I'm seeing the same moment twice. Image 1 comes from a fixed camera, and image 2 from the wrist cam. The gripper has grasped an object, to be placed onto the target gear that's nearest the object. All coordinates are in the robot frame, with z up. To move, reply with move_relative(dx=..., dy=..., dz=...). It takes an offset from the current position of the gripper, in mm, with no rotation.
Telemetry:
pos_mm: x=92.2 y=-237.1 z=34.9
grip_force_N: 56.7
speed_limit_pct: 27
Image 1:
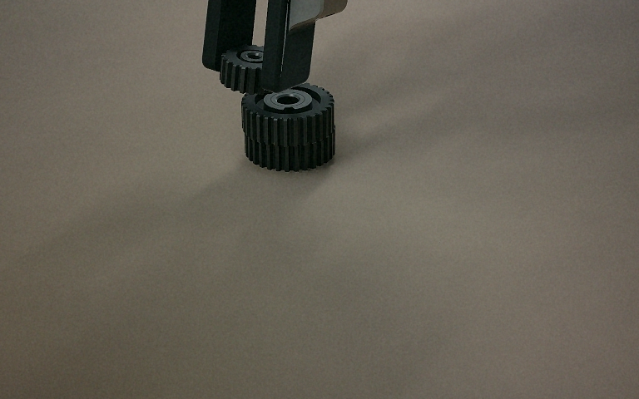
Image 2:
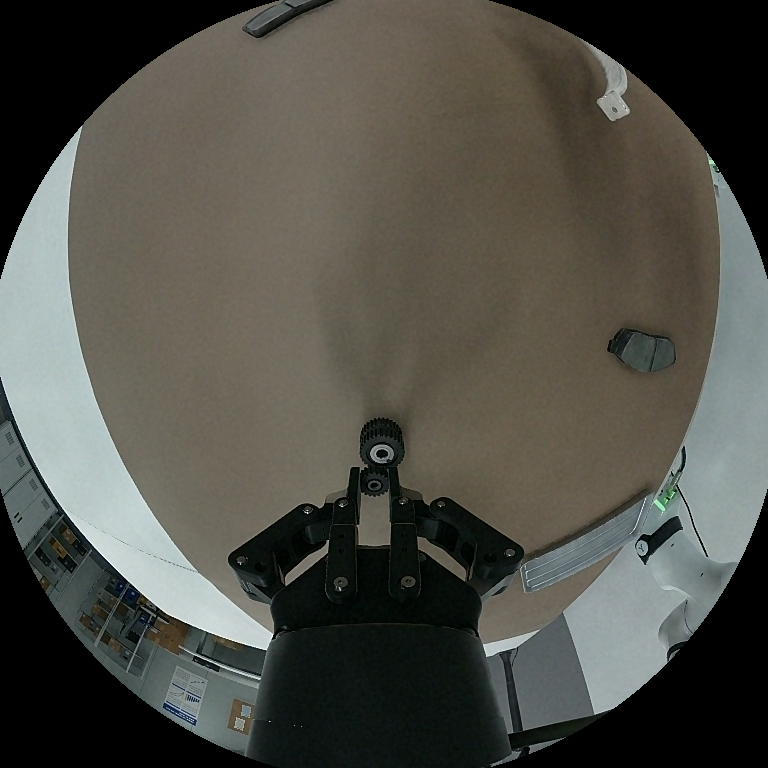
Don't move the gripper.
move_relative(dx=0.0, dy=0.0, dz=0.0)
